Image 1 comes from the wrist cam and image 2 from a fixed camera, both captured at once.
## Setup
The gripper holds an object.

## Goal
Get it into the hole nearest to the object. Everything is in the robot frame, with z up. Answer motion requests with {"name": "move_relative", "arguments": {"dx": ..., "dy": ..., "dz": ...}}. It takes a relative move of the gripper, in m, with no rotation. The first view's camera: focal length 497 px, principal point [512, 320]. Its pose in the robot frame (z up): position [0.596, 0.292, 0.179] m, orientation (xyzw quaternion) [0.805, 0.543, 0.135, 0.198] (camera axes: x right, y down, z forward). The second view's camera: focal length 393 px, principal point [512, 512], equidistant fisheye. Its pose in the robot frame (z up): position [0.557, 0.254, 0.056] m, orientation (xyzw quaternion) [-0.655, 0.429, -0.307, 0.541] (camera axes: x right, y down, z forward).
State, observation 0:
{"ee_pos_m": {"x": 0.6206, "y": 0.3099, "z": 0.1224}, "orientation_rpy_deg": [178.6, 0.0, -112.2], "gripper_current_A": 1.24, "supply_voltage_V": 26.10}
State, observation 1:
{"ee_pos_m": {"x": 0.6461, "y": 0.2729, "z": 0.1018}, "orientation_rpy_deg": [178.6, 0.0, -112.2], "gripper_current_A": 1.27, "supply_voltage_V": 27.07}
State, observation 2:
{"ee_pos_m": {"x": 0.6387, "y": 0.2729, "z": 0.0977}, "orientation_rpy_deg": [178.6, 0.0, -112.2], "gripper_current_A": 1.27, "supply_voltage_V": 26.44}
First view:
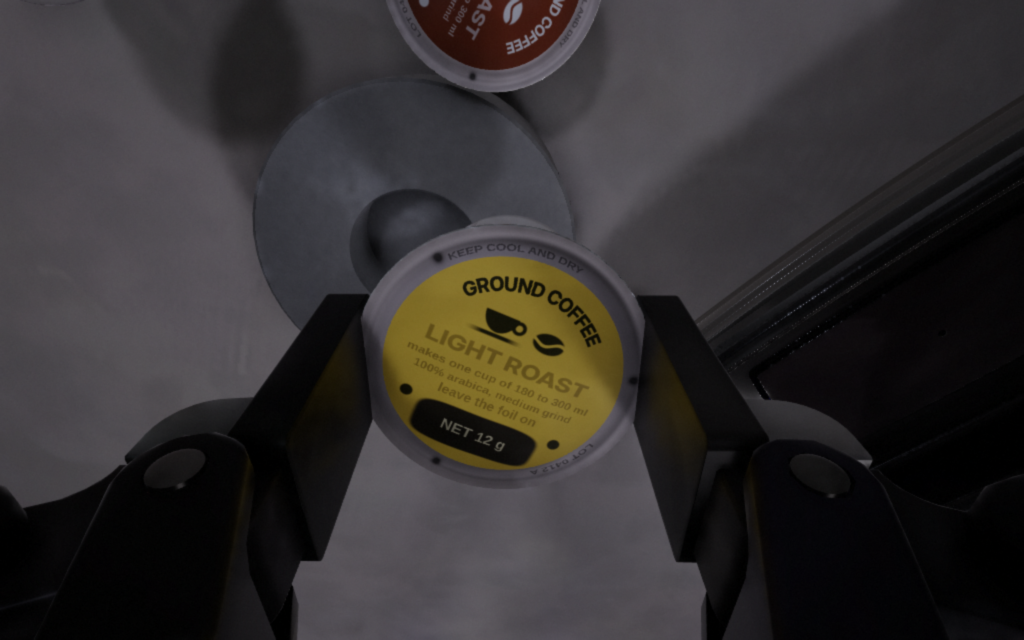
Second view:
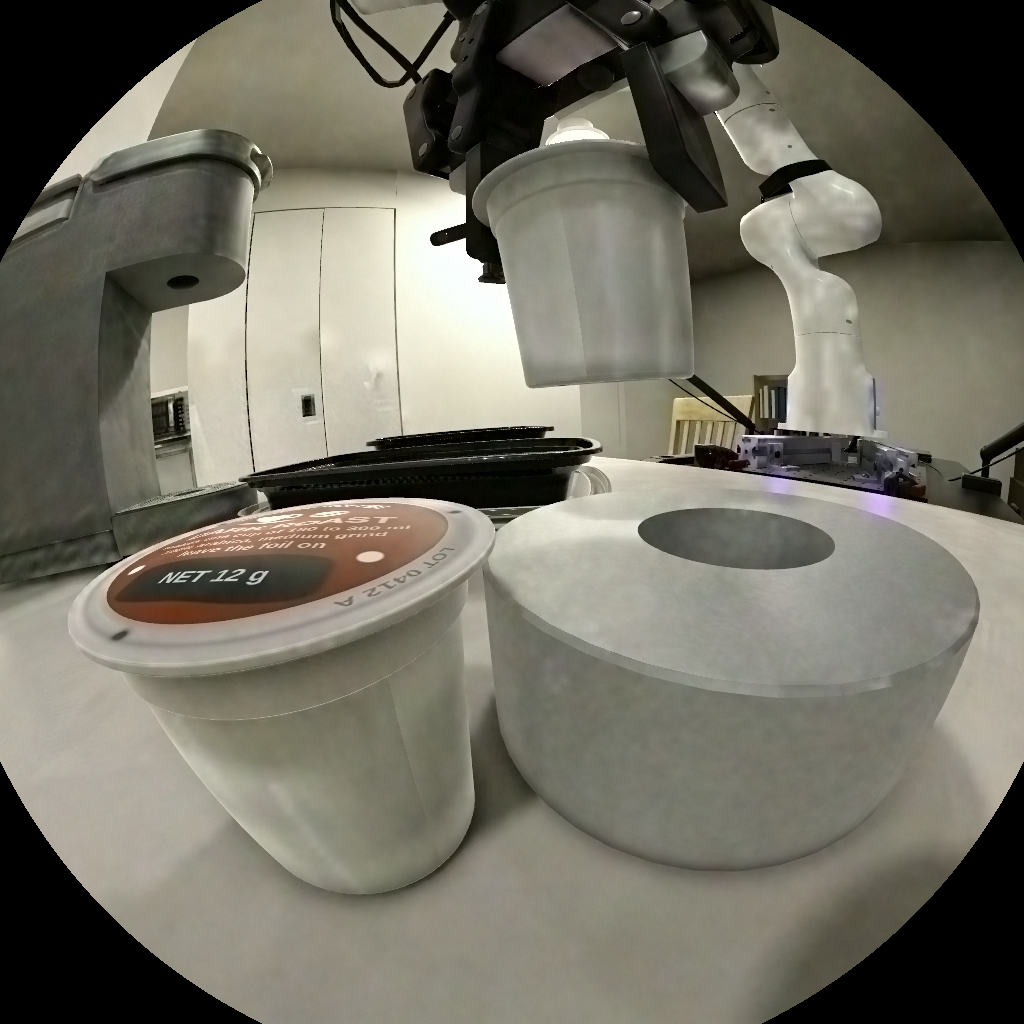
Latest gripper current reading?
1.27 A
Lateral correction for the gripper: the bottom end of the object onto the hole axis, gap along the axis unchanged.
{"name": "move_relative", "arguments": {"dx": -0.0084, "dy": -0.0273, "dz": 0.0000}}
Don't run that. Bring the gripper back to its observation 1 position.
{"name": "move_relative", "arguments": {"dx": 0.0074, "dy": 0.0000, "dz": 0.0041}}
